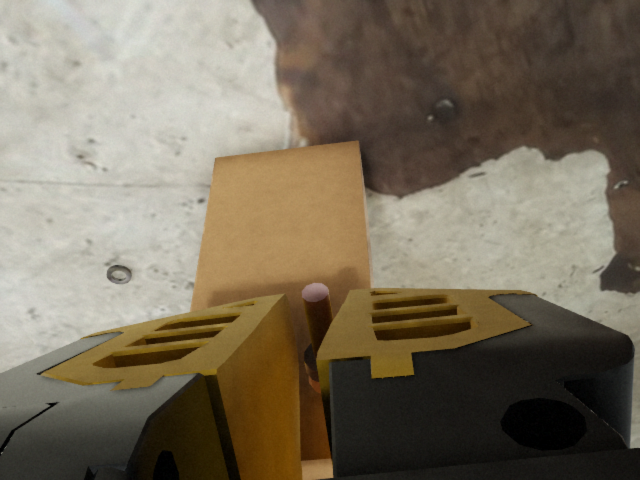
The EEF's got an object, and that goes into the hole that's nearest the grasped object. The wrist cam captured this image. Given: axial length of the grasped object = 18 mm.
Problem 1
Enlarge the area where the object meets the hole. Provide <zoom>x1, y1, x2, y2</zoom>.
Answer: <zoom>280, 270, 430, 420</zoom>
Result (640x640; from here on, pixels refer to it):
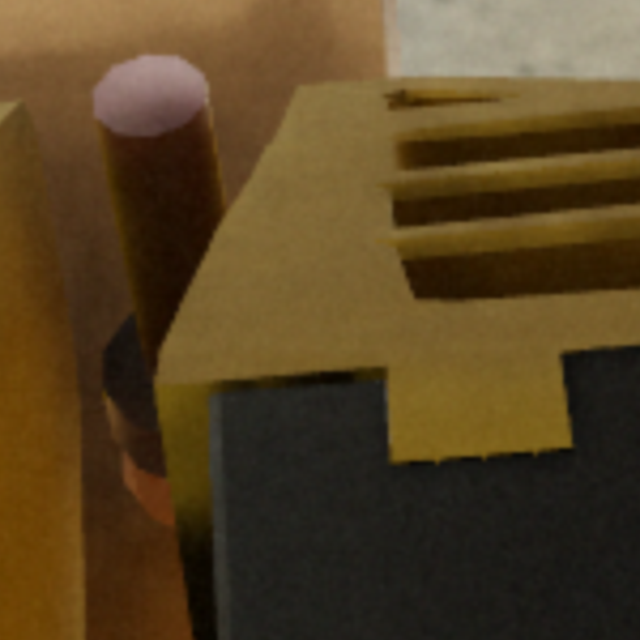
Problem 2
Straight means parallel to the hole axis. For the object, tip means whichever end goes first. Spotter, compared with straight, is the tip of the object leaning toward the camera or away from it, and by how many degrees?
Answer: Toward the camera, 3°
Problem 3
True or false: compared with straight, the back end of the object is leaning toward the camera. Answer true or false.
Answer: false
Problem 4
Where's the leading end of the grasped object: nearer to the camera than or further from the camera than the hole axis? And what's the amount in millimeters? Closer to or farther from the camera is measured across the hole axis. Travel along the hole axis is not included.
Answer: 0 mm
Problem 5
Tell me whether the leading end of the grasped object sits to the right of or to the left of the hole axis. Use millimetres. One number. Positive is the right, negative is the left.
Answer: -1
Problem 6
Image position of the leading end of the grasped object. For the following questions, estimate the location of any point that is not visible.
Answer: (208, 407)
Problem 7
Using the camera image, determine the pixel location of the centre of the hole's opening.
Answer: (228, 445)
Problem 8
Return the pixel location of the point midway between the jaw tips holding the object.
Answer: (191, 265)
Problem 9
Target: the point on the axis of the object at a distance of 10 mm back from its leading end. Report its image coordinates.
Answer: (174, 243)
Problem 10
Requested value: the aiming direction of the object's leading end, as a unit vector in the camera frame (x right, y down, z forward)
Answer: [0.14, 0.76, 0.63]
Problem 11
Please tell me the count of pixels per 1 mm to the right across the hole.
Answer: 23.4
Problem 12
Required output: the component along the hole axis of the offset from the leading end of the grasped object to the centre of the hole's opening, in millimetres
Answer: 3
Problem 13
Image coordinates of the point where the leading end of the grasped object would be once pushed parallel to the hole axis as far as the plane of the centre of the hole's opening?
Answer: (216, 445)
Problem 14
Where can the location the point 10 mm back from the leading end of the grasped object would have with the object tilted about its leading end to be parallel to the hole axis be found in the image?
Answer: (175, 255)
